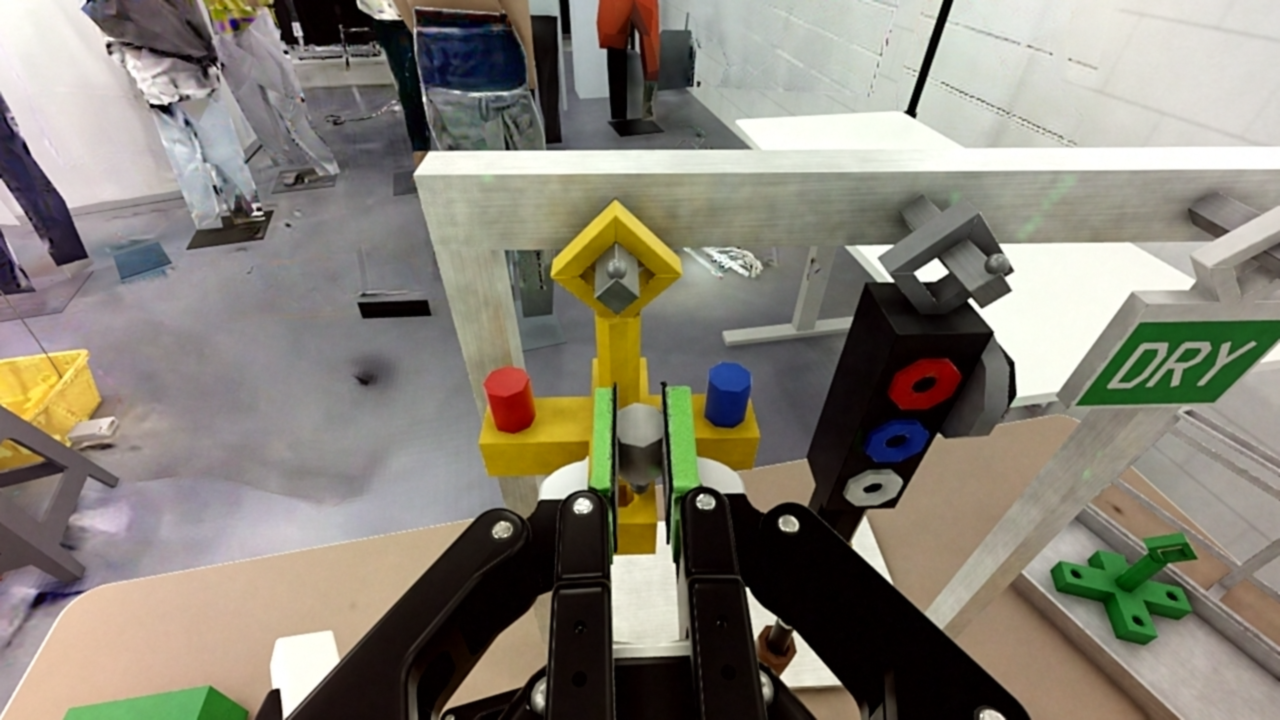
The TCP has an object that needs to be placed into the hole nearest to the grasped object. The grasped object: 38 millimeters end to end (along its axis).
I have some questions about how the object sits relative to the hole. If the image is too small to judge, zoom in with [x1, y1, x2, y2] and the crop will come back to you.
[580, 440, 700, 560]
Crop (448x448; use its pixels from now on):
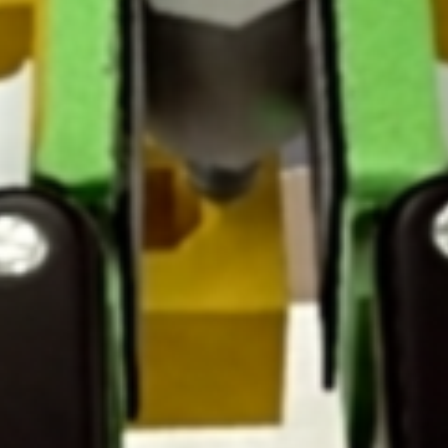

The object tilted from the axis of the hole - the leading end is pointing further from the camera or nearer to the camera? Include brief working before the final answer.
If it were straight, the object would be seen about 35° from end-on
It's seen about 31° from end-on
Its upper end leans 35 - 31 = 4° nearer to the camera, so its leading end points further from the camera
=> Further

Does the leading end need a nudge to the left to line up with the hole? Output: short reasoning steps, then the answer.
Leading end at (222, 191), hole at (154, 198)
Gap along the axis ≈ 1.4 mm
Pushed straight in, it lands at (222, 199)
Its miss has a component of 67.6 px to the right
Scale that way ≈ 10.69 px/mm
Offset = 67.6 / 10.69 = 6.3 mm
=> Yes
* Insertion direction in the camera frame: [-0.01, 0.75, 0.66]
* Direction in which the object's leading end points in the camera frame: [0.00, 0.70, 0.71]
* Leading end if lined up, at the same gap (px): (154, 190)
